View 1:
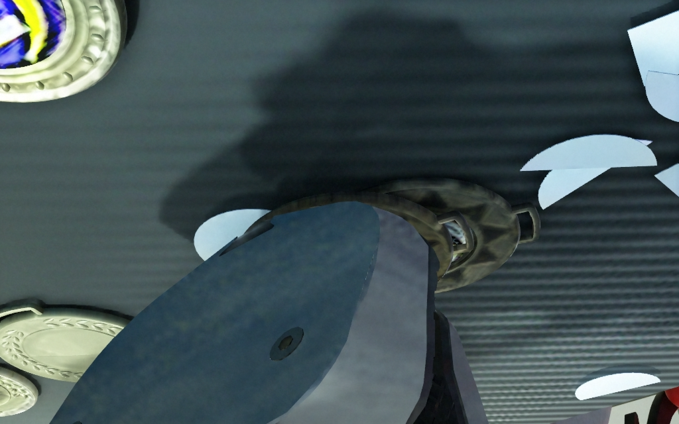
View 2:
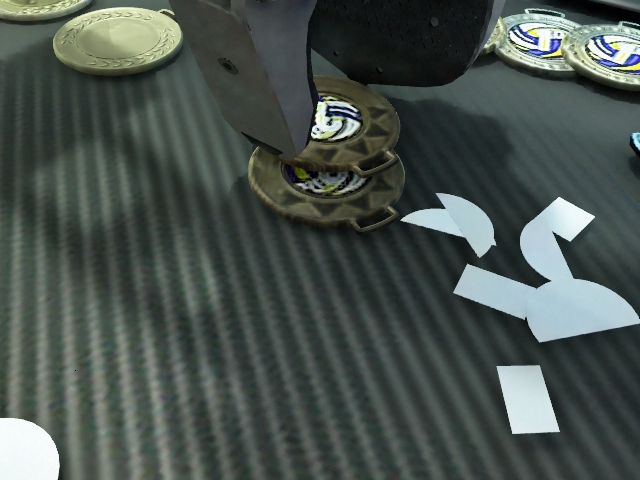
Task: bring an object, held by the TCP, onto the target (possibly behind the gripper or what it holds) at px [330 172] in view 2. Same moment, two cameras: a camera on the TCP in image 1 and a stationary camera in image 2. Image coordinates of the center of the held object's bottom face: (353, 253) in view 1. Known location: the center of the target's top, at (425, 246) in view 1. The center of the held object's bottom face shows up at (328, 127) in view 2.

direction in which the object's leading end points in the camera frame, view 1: [-0.06, -0.81, 0.59]
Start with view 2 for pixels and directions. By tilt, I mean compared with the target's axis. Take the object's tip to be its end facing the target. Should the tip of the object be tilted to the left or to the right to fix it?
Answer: The tip should be tilted to the right.
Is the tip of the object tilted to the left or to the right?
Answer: The tip is tilted to the left.
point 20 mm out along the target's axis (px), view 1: (436, 348)
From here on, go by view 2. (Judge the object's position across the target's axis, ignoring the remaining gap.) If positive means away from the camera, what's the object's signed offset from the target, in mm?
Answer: +13.5 mm
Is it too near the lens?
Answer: No
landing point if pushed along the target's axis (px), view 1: (353, 238)
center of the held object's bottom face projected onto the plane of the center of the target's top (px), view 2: (327, 137)
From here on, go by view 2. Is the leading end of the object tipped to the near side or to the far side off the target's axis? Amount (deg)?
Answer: 1 degree to the far side
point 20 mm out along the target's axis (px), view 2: (336, 100)
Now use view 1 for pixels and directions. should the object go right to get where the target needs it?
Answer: yes
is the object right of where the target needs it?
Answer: no
